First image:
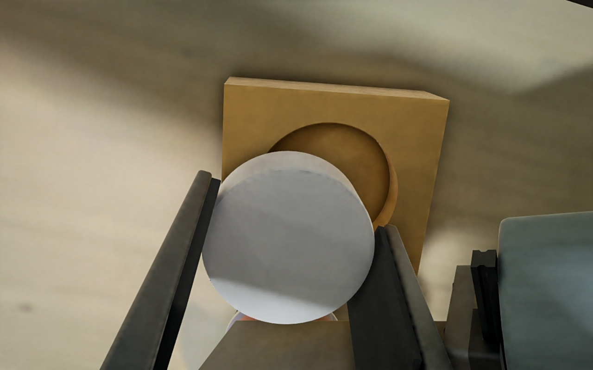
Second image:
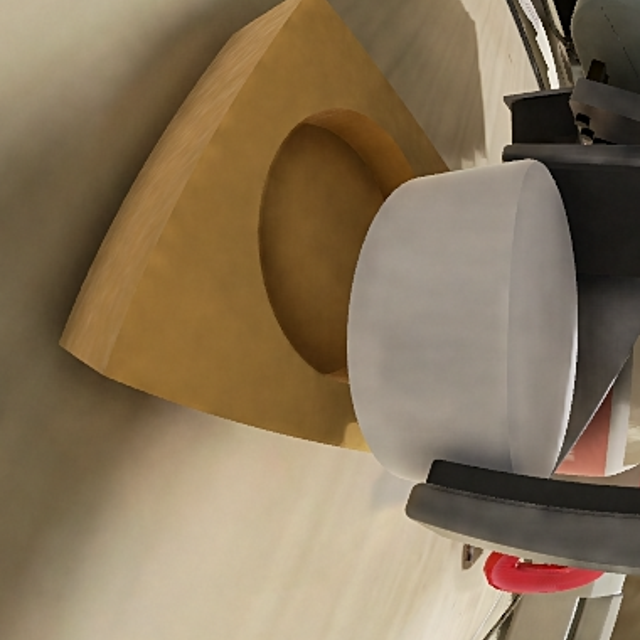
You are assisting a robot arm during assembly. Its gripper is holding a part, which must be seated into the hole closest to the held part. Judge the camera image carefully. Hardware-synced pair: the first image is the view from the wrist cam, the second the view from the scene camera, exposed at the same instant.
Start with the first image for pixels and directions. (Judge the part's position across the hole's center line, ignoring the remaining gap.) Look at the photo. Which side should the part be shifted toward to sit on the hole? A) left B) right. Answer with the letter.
B
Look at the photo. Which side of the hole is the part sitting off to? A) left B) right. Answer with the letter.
A
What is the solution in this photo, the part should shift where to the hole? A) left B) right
B
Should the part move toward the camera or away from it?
toward
